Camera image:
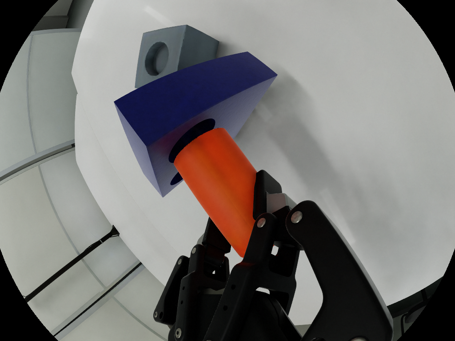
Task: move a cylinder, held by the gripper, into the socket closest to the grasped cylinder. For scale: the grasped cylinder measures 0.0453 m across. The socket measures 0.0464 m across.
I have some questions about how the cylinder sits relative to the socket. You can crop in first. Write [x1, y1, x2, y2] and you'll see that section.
[150, 40, 330, 220]
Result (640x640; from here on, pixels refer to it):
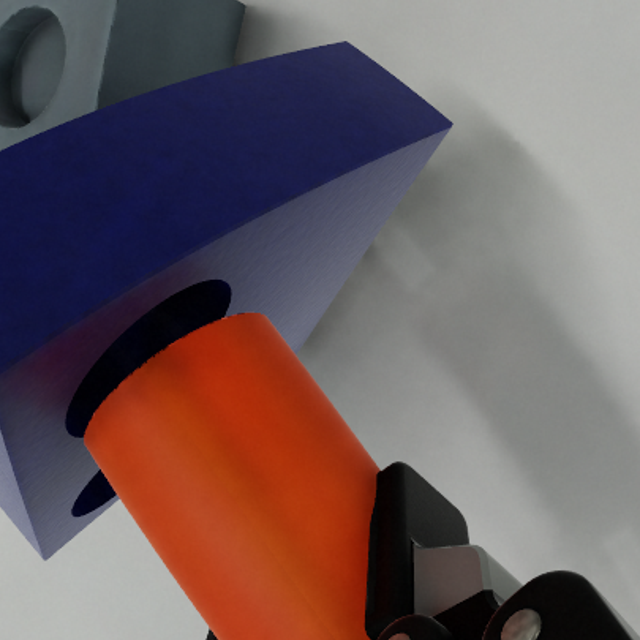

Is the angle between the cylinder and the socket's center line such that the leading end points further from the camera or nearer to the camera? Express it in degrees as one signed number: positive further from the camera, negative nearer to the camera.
2

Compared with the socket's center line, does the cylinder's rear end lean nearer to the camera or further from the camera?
nearer

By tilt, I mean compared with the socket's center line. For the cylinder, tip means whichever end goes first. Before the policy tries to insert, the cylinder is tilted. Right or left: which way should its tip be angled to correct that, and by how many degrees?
Left, 8 degrees

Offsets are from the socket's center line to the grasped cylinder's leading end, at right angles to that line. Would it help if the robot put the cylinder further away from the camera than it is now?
Yes

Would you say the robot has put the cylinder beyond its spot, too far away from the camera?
No
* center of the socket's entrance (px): (151, 361)
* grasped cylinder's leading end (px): (177, 383)
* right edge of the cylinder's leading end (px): (267, 320)
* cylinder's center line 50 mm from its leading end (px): (321, 585)
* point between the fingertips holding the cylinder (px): (336, 547)
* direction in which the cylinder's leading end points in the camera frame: [-0.58, -0.81, 0.08]

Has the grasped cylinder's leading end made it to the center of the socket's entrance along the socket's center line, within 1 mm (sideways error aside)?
no
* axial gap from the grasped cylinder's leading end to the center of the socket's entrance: 8.5 mm
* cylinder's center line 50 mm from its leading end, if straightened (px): (347, 562)
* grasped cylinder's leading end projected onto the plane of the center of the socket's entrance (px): (151, 355)
